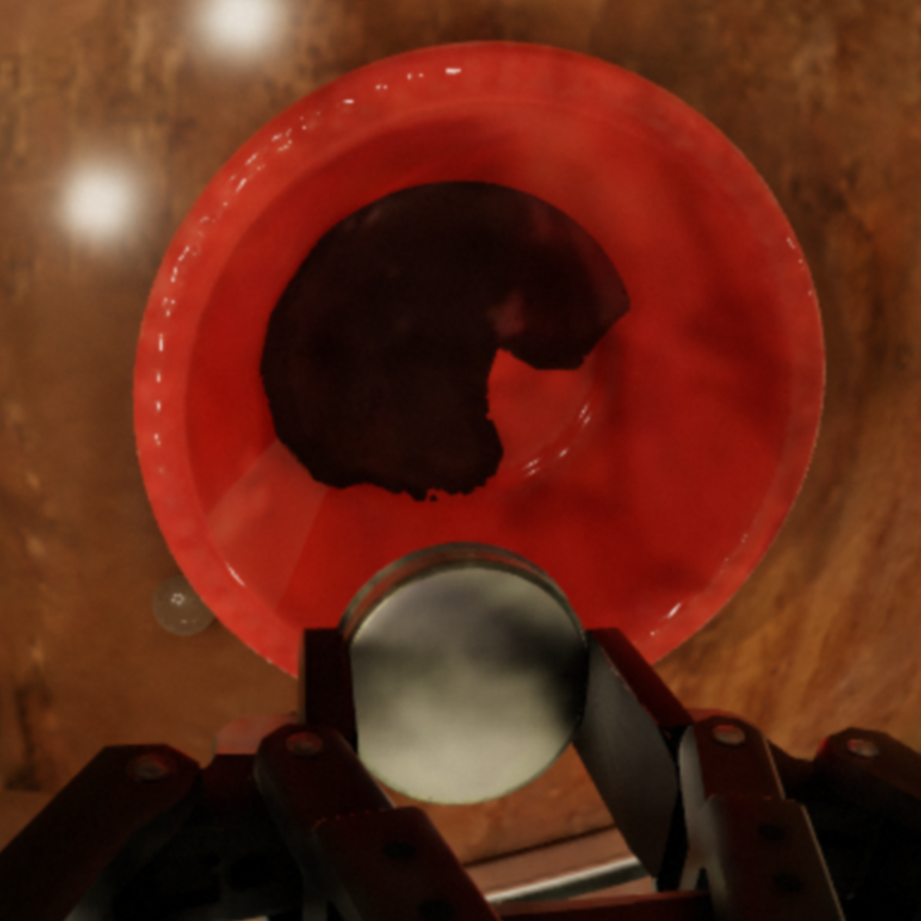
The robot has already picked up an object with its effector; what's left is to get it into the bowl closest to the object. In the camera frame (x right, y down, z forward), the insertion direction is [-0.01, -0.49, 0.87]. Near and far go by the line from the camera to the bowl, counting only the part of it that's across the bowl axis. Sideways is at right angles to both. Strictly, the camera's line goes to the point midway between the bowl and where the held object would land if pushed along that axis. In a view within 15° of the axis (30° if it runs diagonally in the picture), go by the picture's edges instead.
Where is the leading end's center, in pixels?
[456, 668]

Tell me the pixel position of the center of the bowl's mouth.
[505, 427]

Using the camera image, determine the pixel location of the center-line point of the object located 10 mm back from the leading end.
[466, 688]

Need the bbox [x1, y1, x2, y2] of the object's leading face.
[327, 540, 581, 785]

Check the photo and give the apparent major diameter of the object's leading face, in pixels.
259 px

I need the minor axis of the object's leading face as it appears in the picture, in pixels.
239 px

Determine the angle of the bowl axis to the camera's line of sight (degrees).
25 degrees

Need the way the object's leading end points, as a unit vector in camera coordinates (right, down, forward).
[-0.03, -0.21, 0.98]

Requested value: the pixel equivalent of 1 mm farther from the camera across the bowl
4.6

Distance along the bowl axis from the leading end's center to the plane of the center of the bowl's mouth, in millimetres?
40.6 mm

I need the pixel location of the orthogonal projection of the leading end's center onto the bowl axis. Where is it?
[550, 524]

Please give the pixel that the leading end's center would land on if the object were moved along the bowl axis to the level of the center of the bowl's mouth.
[430, 552]

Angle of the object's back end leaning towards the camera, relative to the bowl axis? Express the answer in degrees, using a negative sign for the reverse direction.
16

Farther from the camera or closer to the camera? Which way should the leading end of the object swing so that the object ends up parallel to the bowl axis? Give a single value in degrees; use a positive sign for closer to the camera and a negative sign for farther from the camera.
16

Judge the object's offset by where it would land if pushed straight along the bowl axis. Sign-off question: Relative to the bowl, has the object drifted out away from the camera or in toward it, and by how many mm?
Out away from the camera, 21.8 mm

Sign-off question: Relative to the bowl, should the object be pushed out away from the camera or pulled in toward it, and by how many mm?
In toward the camera, 21.8 mm

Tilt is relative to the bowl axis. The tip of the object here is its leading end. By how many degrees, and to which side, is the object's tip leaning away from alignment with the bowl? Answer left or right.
7 degrees, left

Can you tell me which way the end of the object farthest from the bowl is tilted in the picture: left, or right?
Right
